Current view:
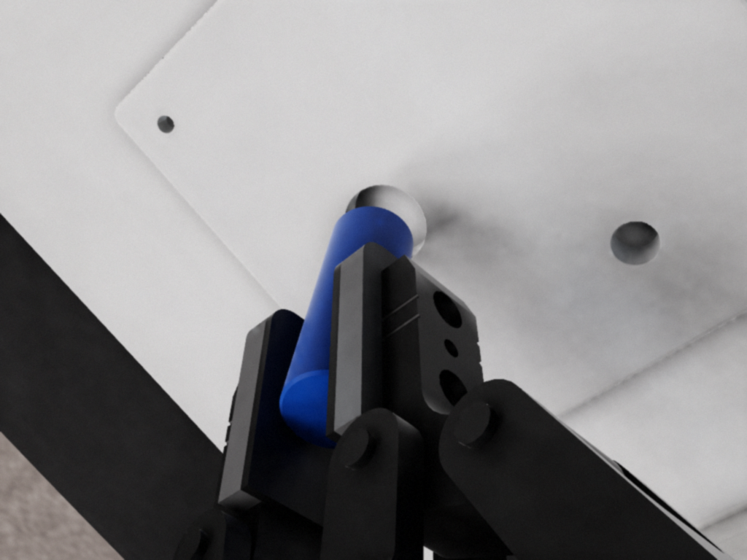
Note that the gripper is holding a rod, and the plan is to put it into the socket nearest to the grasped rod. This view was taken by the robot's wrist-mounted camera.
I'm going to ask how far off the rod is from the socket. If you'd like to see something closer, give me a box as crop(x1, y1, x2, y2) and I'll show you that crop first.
crop(300, 150, 450, 300)
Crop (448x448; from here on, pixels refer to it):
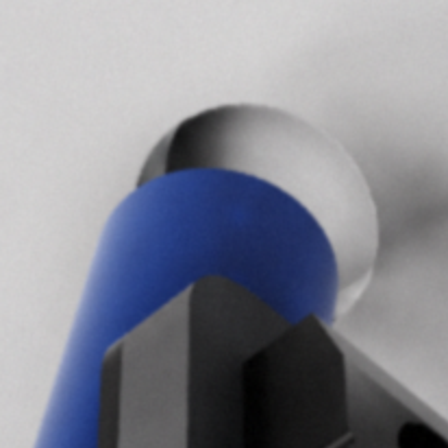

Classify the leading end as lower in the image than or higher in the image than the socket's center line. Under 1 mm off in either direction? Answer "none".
none

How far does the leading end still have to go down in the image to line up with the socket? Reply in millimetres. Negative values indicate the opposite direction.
0.4

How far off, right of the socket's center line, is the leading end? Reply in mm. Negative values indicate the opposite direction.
0.1

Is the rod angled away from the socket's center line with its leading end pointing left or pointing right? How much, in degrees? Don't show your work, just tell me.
Left, 8 degrees

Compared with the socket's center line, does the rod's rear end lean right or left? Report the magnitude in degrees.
Right, 8 degrees

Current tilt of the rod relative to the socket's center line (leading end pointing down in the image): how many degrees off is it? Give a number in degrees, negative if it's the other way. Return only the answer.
-10
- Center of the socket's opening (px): [254, 225]
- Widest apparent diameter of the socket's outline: 251 px
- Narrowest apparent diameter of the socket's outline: 226 px
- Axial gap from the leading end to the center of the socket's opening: 9.8 mm
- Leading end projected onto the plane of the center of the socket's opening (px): [254, 219]
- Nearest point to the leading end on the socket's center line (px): [216, 277]
